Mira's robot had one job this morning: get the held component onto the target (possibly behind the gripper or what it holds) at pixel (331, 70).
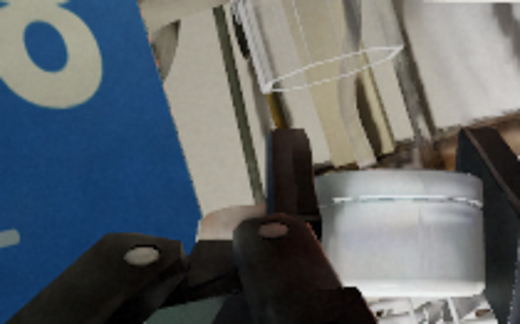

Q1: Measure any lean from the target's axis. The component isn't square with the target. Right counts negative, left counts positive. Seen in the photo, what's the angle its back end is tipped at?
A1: 14°
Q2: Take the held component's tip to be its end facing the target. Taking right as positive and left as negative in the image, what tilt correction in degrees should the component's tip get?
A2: -14°
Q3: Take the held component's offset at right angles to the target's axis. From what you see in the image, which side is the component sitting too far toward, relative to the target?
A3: The right
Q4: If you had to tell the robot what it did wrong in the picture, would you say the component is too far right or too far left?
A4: I'd say it's too far right.
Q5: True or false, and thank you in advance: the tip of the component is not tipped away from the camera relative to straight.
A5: False
